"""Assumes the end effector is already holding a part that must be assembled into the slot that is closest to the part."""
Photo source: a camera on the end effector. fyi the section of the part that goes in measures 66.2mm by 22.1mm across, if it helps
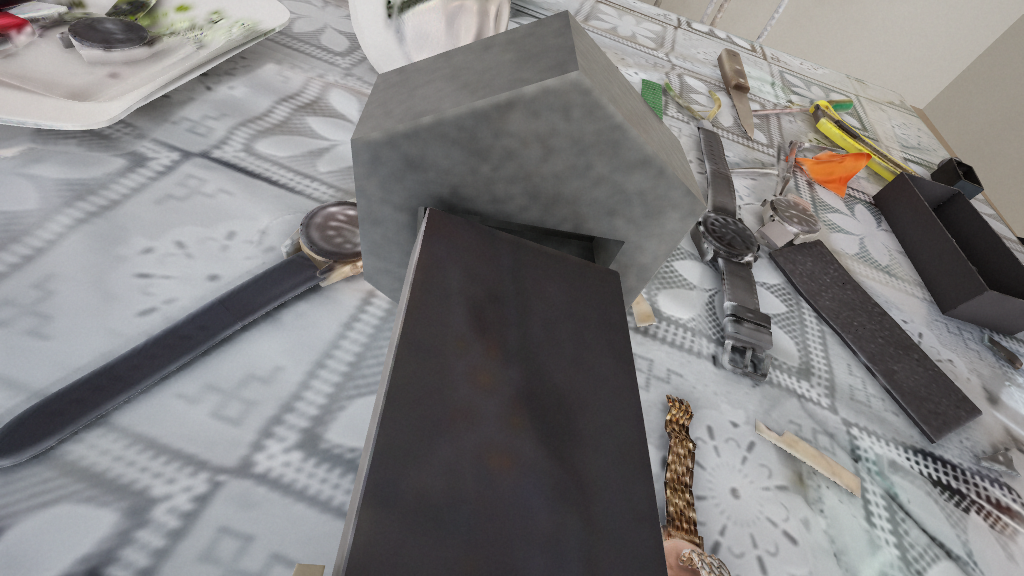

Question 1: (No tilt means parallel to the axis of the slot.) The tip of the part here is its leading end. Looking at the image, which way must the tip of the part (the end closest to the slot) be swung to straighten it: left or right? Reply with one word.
left
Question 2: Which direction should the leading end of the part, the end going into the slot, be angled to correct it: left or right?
left
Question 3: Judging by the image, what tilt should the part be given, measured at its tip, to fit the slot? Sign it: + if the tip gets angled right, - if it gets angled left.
-2.4°
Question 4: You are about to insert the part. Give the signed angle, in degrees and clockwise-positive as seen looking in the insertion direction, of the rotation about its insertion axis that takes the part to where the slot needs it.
-11.0°
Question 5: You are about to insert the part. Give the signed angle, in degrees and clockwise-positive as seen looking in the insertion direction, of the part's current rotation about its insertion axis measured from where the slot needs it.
+11.0°
